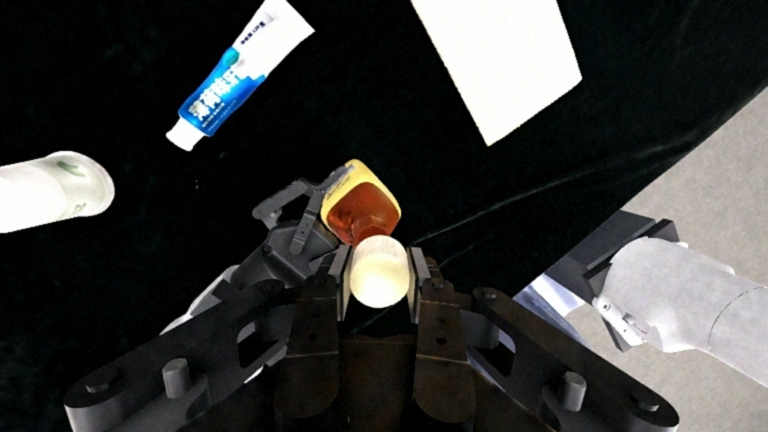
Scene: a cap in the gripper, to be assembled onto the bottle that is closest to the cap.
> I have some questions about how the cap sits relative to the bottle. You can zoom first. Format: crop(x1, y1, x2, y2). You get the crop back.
crop(340, 200, 440, 300)
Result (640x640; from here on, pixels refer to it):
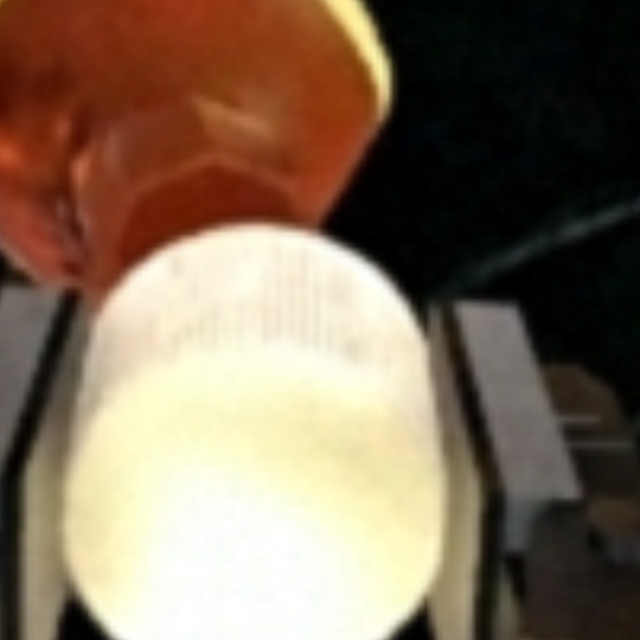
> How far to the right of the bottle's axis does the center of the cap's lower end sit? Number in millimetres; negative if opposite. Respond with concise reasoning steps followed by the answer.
Leading end at [260, 385], bottle at [212, 262]
Gap along the axis ≈ 31.1 mm
Pushed straight on, it lands at [213, 259]
Its miss has a component of 1.5 px right
Scale that way ≈ 9.58 px/mm
Offset = 1.5 / 9.58 = 0.2 mm
Answer: 0.2
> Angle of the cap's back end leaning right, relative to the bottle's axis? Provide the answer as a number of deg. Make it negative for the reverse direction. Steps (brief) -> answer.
Leading end at [260, 385]
20 mm back along its center line: [256, 493]
If it were straight, that would be at [300, 493]
The difference has a component of 41.6 px left
At about 12.8 px/mm, that's 41.6 / 12.8 = 3.2 mm
Its back end leans asin(3.2 / 20) = 9° that way, so its leading end points right
Answer: -9
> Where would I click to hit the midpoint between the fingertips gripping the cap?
[253, 435]
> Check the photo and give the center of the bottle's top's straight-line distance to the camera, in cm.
19.4 cm
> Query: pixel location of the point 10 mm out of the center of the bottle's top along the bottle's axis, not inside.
[225, 298]
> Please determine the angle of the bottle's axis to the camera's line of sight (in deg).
23 degrees
